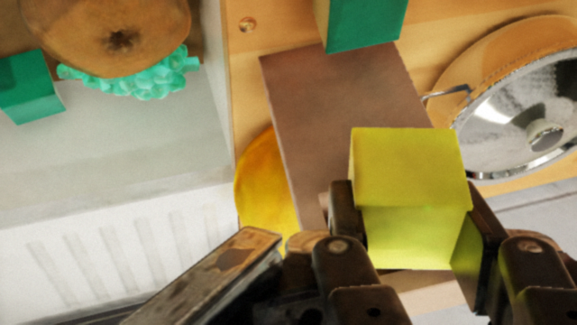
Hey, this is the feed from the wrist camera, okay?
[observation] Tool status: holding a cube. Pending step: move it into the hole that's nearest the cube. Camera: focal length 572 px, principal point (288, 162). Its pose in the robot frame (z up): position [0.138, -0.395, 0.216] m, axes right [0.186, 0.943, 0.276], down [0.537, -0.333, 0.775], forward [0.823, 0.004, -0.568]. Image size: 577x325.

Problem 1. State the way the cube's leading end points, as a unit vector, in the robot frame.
[0.97, -0.20, 0.12]
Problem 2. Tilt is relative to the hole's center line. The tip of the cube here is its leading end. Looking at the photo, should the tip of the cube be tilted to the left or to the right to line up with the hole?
To the right.
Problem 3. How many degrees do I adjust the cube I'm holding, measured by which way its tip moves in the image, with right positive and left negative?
2.1°
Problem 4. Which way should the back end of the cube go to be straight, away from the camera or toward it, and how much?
Toward the camera, 8.8 degrees.
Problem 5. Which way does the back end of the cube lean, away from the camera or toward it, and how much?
Away from the camera, 8.8 degrees.
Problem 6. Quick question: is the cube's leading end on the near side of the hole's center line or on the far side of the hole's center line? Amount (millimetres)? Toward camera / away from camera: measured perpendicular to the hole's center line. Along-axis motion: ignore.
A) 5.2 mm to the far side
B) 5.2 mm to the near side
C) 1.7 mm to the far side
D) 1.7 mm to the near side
B
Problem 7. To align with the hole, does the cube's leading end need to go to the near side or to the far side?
far side
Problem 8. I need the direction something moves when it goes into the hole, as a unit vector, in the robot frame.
[1.00, -0.10, 0.00]
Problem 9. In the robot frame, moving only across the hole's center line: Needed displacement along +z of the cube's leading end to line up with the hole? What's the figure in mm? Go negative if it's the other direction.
-6.9
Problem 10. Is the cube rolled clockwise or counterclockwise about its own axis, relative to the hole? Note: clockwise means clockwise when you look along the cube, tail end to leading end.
clockwise
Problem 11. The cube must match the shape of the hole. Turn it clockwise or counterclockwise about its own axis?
counterclockwise
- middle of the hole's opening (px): (381, 224)
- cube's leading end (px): (396, 229)
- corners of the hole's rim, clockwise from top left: (317, 193), (414, 171), (451, 258), (343, 284)
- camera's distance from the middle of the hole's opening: 18.9 cm
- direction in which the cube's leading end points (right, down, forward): [0.03, 0.68, 0.73]
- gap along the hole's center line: 7.8 mm
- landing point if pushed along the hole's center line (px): (394, 240)
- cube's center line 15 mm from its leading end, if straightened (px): (399, 204)
